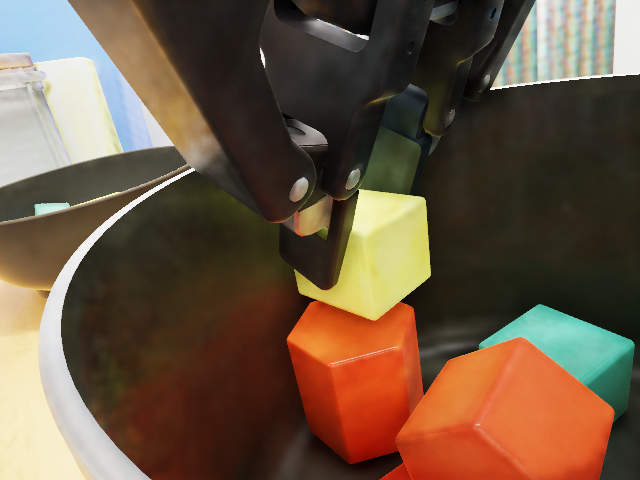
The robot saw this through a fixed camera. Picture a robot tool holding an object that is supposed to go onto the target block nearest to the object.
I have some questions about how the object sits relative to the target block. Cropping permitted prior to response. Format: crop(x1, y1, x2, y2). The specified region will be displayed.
crop(230, 200, 470, 440)
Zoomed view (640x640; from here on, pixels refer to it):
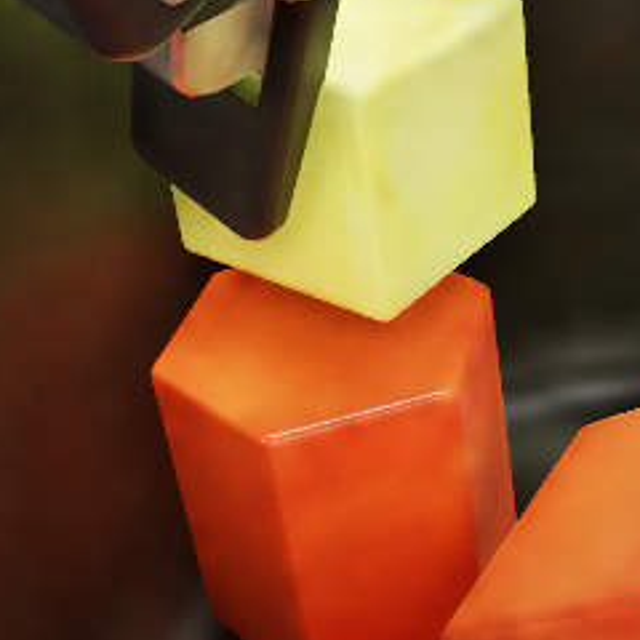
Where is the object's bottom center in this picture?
x=358, y=229
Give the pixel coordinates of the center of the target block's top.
x=321, y=324
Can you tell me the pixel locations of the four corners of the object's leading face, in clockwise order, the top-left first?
x=180, y=251, x=334, y=153, x=539, y=206, x=388, y=329
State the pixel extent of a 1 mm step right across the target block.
8.4
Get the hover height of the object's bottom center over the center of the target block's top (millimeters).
6.8
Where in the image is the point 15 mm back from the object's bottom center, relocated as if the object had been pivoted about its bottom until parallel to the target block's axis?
x=340, y=121
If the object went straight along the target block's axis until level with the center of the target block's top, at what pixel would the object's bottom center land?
x=365, y=275
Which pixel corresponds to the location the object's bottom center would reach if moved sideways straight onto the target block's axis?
x=312, y=276
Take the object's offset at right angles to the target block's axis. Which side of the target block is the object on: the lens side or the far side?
the far side
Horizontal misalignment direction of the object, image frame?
right
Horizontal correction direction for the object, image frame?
left
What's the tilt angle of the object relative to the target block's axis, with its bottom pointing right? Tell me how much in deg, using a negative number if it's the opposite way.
-1
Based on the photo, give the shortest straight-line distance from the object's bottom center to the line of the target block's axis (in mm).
11.2
